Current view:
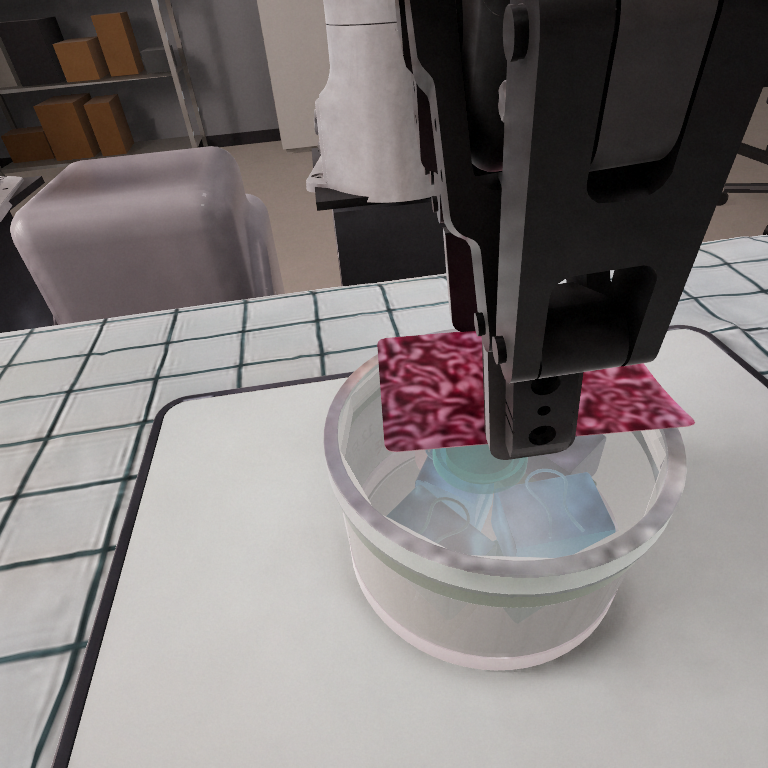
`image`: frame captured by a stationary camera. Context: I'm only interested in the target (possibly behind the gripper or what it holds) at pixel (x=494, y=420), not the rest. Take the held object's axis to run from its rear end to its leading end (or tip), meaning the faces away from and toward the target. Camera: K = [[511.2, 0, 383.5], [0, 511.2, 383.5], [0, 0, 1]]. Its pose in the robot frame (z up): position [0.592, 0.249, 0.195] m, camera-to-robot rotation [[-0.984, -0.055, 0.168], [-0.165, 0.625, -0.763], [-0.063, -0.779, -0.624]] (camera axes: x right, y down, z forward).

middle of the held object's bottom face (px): (516, 384)
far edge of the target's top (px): (506, 327)
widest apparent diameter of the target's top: 366 px
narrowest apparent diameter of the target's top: 247 px
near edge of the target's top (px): (473, 574)
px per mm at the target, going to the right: 3.4
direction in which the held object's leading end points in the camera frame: [0.05, 0.78, 0.63]
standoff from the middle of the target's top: 0.9 mm
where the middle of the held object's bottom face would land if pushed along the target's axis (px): (515, 386)
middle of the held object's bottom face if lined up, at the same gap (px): (494, 417)
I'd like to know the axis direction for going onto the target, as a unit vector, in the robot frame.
[0.00, 0.00, -1.00]
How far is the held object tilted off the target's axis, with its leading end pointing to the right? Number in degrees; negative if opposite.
-1
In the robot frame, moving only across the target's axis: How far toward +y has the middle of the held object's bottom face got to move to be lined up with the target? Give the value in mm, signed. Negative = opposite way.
16.6
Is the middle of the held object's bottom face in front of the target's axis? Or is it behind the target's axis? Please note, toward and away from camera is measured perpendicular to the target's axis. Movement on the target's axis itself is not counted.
behind
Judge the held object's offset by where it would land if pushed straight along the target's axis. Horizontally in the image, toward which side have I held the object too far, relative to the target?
The right.
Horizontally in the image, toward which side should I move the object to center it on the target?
The left.
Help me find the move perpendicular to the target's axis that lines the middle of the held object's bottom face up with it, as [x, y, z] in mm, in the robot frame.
[6.7, 16.6, 0.0]
